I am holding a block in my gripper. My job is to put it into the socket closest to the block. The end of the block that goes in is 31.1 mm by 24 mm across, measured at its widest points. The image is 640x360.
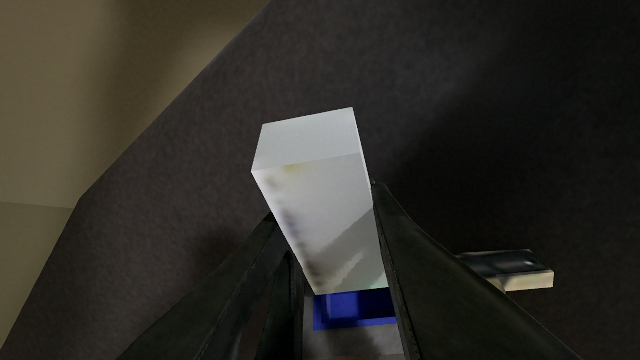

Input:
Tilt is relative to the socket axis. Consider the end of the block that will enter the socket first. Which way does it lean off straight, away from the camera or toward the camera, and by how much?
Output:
Away from the camera, 1.9°
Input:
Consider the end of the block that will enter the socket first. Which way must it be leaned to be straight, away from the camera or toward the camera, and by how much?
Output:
Toward the camera, 1.9°
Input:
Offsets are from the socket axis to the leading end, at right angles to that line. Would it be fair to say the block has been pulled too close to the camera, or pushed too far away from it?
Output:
pushed
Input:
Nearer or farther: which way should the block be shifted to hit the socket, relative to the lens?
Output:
Nearer
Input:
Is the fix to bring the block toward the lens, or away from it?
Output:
Toward the lens, 4 mm.
